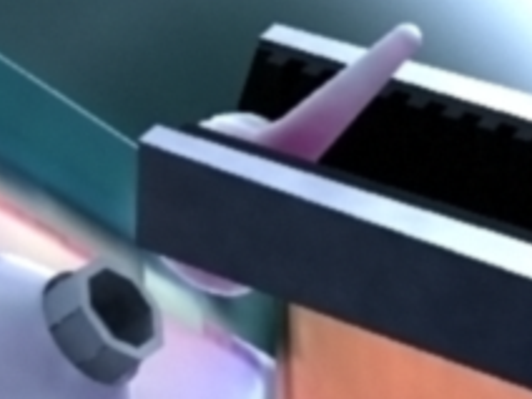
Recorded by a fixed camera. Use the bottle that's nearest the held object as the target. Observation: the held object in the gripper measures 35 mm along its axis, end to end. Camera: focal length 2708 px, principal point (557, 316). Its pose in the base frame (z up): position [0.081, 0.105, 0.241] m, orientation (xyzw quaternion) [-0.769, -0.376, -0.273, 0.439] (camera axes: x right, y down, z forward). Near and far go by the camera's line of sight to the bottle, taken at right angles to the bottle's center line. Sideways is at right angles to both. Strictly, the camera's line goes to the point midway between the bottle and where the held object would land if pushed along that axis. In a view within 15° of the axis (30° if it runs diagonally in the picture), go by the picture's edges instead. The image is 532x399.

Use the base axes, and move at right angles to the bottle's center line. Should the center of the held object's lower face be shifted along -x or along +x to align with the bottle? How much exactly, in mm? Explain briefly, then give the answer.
Move toward the bottom of the picture ≈ 1.7 mm, along [1.00, 0.01, 0.00]
Move to the far side ≈ -0.6 mm, along [-0.01, 1.00, 0.00]
x: 1.7 × 1.0 + -0.6 × -0.01 = 1.7 mm
Answer: +x, 1.7 mm
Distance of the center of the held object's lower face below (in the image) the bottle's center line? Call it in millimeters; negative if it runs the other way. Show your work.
Leading end at (198, 233), bottle at (121, 308)
Gap along the axis ≈ 13.2 mm
Pushed straight on, it lands at (114, 293)
Its miss has a component of 16.3 px toward the top of the picture
Scale that way ≈ 9.34 px/mm
Offset = 16.3 / 9.34 = 1.7 mm
Answer: -1.7
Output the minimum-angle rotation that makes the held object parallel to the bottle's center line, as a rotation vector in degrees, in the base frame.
[-2, 7, 0]
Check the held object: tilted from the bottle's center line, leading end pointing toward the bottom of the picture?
Yes
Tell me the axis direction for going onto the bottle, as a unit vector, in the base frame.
[0.00, 0.00, -1.00]
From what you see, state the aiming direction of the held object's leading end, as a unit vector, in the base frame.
[0.12, 0.03, -0.99]
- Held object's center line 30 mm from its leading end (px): (378, 62)
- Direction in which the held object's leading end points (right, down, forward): [-0.67, 0.55, 0.50]
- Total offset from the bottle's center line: 1.8 mm
